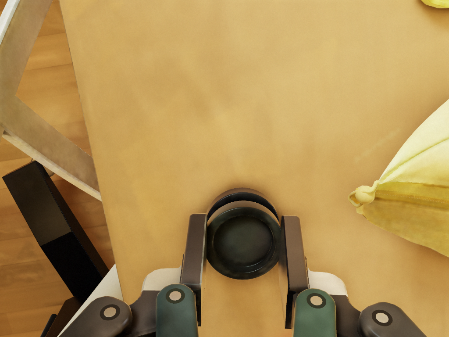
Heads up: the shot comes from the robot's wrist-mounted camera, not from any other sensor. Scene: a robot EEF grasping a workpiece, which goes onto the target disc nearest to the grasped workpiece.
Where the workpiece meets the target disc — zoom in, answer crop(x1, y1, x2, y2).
crop(160, 160, 320, 320)
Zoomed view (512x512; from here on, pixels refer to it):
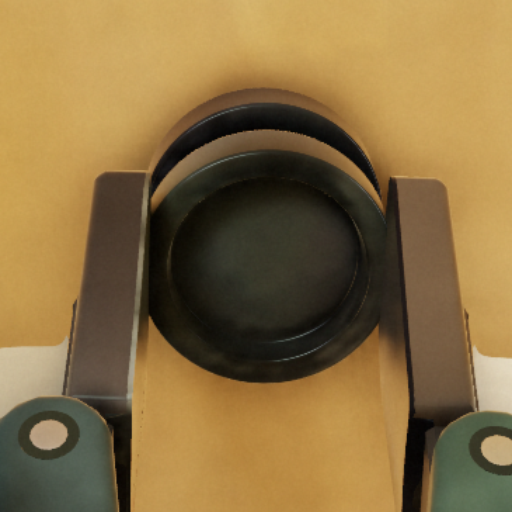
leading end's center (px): (264,244)
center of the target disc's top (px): (263,218)
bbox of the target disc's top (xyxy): [143, 105, 382, 328]
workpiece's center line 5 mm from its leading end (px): (266,262)
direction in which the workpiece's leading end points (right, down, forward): [-0.01, -0.30, 0.95]
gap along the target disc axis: 6 mm
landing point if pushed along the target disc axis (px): (261,224)
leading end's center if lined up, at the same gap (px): (266,238)

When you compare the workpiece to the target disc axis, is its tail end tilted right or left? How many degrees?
left, 1°

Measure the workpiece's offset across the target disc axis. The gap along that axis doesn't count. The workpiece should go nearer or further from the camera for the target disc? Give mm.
Nearer, 1 mm.

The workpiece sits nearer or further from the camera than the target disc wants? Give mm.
Further, 1 mm.

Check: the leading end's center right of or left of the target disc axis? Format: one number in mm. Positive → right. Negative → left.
0

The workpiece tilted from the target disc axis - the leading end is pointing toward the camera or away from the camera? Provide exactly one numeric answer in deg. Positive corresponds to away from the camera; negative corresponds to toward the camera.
-2

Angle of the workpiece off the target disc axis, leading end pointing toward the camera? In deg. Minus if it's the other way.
2
